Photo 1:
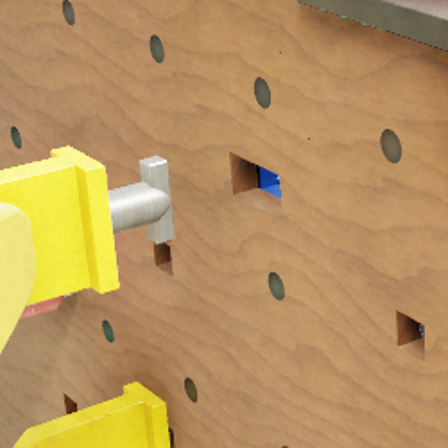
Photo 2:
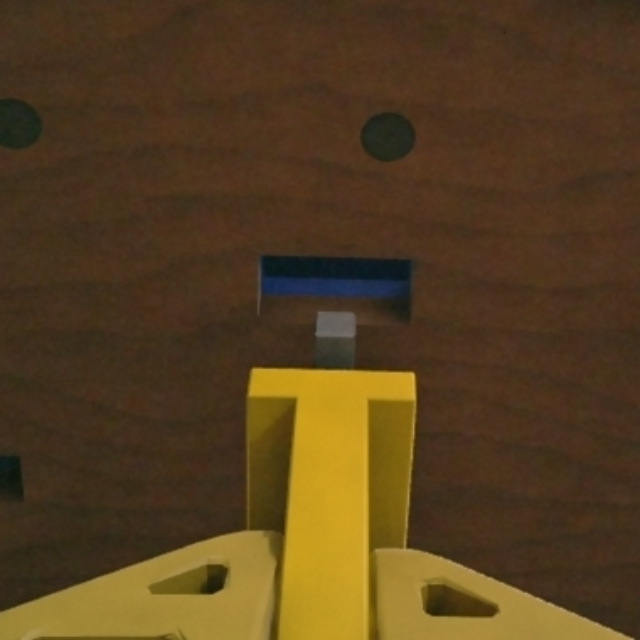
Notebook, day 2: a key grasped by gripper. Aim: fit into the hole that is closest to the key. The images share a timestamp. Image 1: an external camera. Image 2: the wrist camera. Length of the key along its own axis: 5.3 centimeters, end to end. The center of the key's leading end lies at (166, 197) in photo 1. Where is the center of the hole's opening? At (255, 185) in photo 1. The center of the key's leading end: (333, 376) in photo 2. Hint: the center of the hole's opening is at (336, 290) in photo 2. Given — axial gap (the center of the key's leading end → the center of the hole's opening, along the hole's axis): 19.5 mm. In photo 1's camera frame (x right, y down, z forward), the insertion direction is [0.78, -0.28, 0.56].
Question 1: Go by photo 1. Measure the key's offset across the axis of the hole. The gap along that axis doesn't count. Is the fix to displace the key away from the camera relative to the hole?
Yes
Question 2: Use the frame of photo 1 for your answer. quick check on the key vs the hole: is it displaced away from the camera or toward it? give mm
toward the camera, 0.8 mm
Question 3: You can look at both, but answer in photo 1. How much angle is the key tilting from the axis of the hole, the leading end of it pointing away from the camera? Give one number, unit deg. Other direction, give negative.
-1
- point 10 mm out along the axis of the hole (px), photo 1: (211, 197)
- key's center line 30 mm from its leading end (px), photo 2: (323, 609)
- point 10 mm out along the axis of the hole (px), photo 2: (334, 341)
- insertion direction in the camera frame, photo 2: [-0.04, -0.45, 0.89]
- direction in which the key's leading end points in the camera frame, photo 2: [-0.03, -0.45, 0.89]
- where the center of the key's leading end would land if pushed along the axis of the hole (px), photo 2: (335, 272)
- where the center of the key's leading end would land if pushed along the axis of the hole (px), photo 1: (254, 173)
